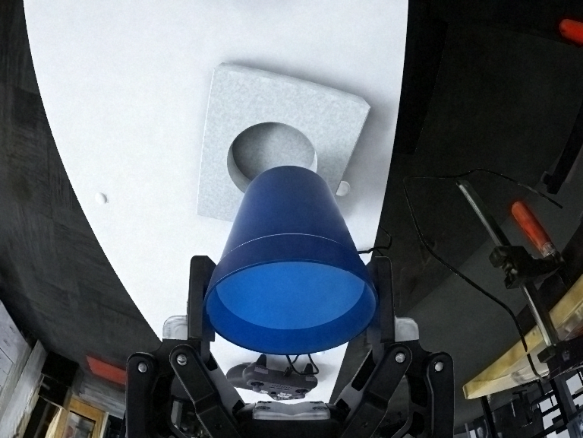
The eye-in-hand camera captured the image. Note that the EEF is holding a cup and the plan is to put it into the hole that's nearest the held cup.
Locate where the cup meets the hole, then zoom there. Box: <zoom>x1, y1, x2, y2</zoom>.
<zoom>120, 80, 400, 360</zoom>
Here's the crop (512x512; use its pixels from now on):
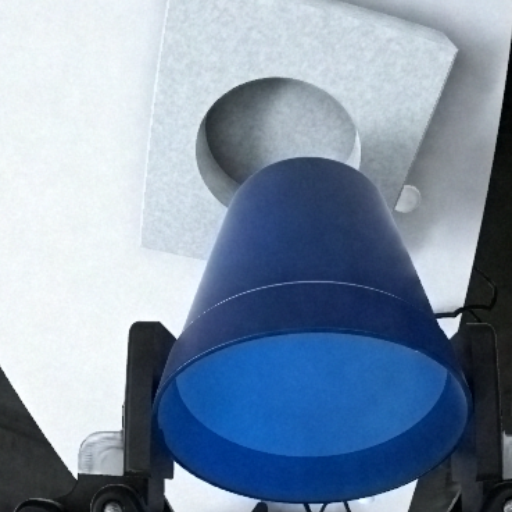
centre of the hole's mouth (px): (277, 155)
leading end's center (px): (307, 225)
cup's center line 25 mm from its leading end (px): (309, 272)
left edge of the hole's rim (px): (195, 152)
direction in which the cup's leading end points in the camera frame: [-0.02, -0.63, 0.78]
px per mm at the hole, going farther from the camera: 2.4
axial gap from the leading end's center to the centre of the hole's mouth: 24.1 mm
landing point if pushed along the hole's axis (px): (308, 190)
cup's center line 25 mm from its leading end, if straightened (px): (307, 272)

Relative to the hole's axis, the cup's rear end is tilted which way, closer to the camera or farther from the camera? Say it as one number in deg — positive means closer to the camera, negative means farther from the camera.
-0.5

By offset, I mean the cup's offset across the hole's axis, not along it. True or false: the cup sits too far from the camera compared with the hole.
True

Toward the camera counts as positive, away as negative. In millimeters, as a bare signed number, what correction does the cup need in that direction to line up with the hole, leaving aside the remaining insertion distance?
14.1
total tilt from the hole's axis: 1.1 deg
